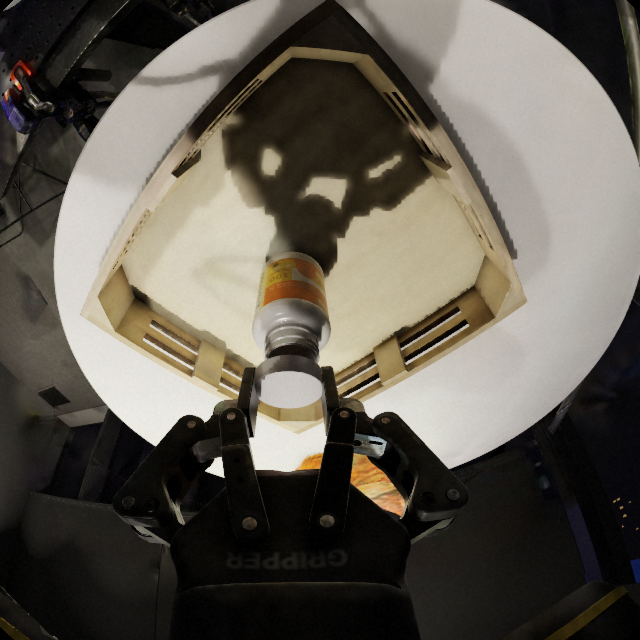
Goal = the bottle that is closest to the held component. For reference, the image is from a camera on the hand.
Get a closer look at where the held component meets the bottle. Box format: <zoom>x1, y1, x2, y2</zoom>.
<zoom>240, 290, 370, 420</zoom>
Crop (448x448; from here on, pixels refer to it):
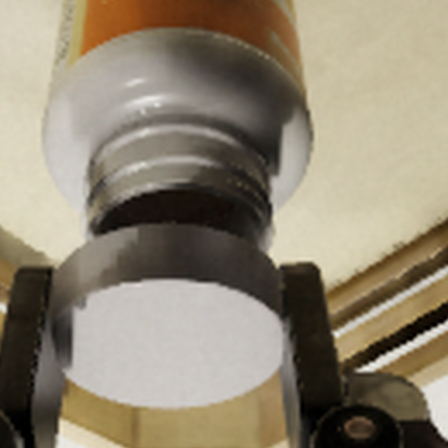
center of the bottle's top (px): (177, 247)
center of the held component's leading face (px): (168, 297)
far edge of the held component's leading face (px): (168, 359)
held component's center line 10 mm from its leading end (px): (168, 345)
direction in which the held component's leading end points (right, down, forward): [-0.07, -0.70, 0.71]
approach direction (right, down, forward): [-0.06, -0.66, 0.75]
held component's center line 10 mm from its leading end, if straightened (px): (168, 344)
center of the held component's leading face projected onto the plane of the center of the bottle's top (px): (168, 218)
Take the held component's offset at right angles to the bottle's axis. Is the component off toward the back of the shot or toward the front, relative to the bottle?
Toward the front
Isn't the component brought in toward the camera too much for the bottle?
Yes
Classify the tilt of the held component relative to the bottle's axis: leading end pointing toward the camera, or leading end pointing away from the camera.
toward
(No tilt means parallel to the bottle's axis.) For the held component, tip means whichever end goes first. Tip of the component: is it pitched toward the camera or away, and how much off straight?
Toward, 3°
